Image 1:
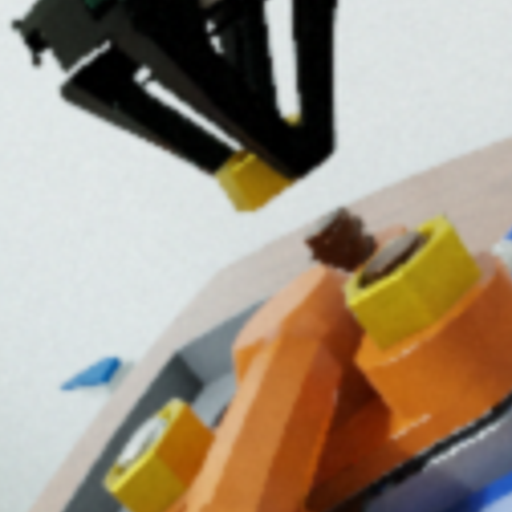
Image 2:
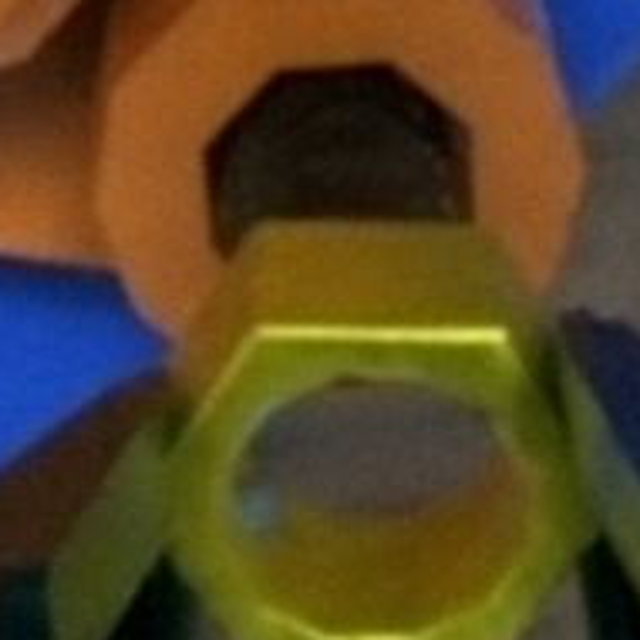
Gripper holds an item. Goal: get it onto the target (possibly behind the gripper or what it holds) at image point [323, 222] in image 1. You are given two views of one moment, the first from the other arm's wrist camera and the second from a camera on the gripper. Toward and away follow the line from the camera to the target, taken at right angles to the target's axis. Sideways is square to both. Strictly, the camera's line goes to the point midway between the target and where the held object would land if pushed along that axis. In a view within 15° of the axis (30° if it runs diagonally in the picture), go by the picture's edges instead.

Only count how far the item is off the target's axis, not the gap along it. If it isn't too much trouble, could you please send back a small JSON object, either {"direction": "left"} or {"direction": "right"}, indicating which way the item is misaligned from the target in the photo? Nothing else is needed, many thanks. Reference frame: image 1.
{"direction": "left"}

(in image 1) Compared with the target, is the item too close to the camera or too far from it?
Too close

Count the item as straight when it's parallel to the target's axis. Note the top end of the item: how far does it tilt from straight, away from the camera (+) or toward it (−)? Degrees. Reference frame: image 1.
-4°

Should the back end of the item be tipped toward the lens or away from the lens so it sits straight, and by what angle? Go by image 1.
Away from the lens, 4°
